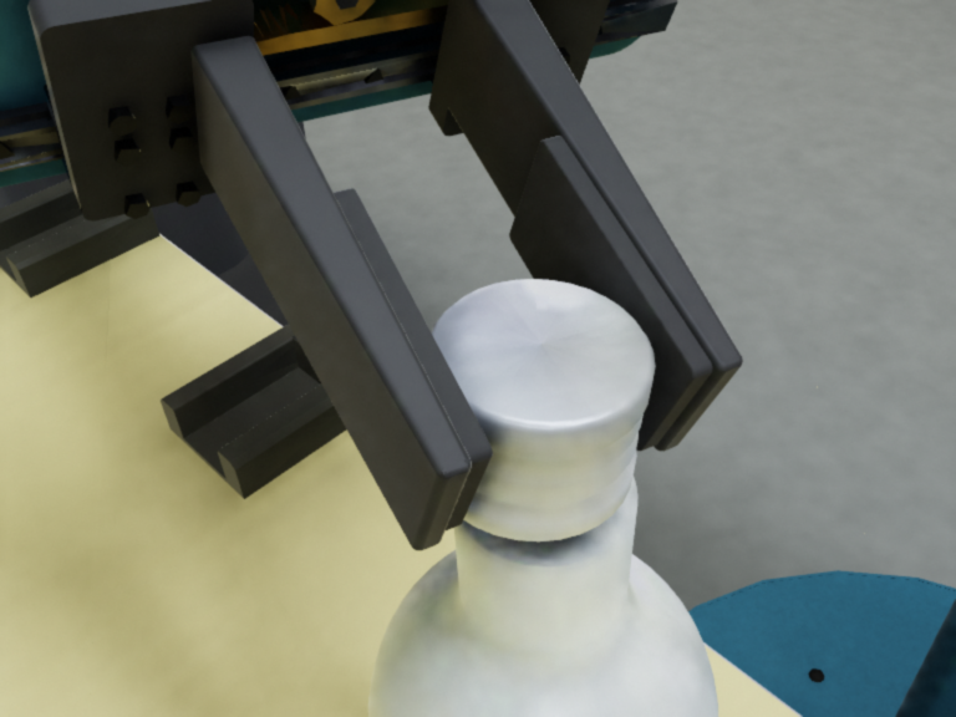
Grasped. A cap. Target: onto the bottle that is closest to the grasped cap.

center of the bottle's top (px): [544, 491]
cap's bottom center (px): [529, 463]
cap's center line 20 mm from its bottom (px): [539, 357]
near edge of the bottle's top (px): [544, 570]
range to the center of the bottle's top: 14.5 cm
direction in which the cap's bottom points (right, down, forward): [-0.03, 0.74, 0.67]
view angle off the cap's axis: 42 degrees
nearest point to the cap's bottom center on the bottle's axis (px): [544, 461]
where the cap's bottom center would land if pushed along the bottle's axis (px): [529, 494]

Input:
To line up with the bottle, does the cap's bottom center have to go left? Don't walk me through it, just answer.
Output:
no

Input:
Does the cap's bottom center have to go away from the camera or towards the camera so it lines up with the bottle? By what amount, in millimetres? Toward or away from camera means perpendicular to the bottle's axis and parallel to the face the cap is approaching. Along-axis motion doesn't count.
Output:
0 mm

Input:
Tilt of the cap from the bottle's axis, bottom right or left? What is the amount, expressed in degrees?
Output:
left, 4 degrees

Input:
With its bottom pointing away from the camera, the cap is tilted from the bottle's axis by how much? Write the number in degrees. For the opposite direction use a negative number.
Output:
-1

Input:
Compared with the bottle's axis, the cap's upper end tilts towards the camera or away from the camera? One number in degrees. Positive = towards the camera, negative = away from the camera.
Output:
-1
